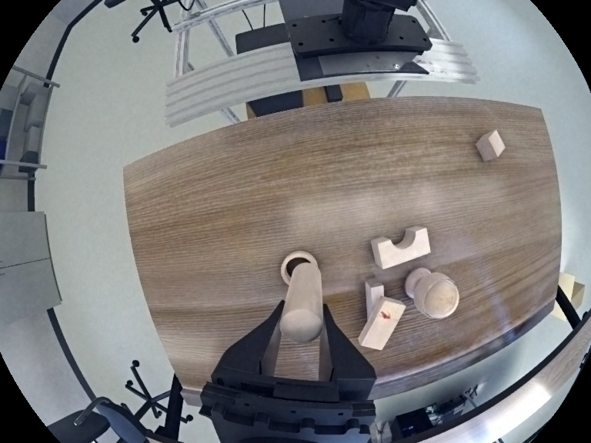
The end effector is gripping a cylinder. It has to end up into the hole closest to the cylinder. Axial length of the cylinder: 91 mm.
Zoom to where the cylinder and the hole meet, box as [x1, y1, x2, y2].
[250, 240, 360, 350]
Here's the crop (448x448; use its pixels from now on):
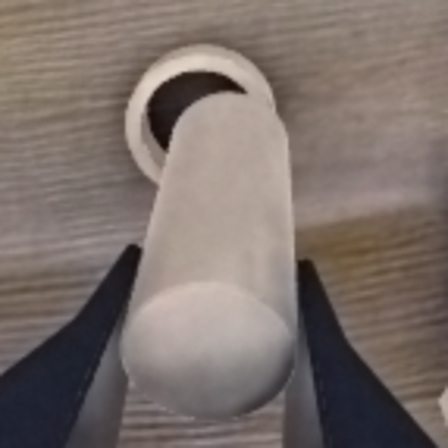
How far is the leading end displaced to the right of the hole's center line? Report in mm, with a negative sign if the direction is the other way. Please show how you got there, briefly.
Leading end at (229, 146), hole at (200, 127)
Gap along the axis ≈ 15.4 mm
Pushed straight in, it lands at (231, 130)
Its miss has a component of 31.2 px to the right
Scale that way ≈ 3.63 px/mm
Offset = 31.2 / 3.63 = 8.6 mm
Final answer: 8.6
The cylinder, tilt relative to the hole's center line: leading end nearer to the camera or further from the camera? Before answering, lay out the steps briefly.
If it were straight, the cylinder would be seen about 17° from end-on
It's seen about 23° from end-on
Its rear end leans 23 - 17 = 6° further from the camera, so its leading end points nearer to the camera
Final answer: Nearer
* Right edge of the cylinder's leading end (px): (287, 155)
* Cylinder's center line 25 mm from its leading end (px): (225, 188)
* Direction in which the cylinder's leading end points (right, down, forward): [0.08, -0.16, 0.98]
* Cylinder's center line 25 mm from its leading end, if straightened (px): (226, 177)
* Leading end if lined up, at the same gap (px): (196, 143)
